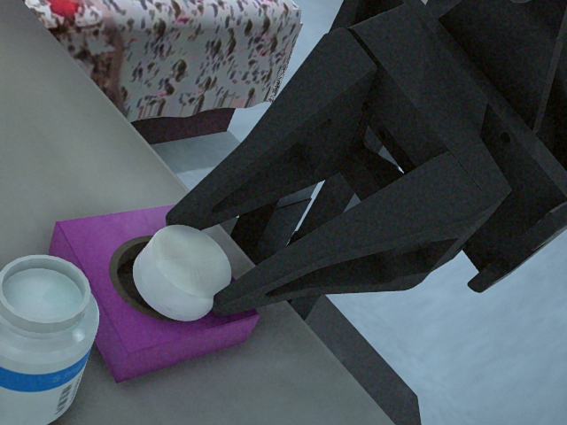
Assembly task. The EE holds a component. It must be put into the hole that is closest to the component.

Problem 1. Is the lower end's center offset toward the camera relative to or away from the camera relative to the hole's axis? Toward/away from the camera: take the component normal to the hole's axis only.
Toward

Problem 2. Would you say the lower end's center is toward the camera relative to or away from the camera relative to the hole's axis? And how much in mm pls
Toward, 4.0 mm

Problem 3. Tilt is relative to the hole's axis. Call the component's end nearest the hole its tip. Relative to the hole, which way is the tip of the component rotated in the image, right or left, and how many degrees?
Left, 12 degrees

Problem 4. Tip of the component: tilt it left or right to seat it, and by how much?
Right by 12°

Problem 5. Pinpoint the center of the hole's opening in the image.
(166, 276)

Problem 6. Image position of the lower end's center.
(174, 282)

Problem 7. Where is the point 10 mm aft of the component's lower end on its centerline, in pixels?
(190, 263)

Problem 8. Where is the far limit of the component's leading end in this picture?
(186, 253)

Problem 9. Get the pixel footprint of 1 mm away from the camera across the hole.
2.3

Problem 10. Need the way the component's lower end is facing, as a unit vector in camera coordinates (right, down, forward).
[-0.55, 0.62, 0.56]

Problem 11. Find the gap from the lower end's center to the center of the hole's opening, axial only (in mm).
2.9 mm

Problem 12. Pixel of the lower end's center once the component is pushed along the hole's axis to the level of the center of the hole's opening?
(172, 288)

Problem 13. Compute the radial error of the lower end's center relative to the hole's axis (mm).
5.1 mm
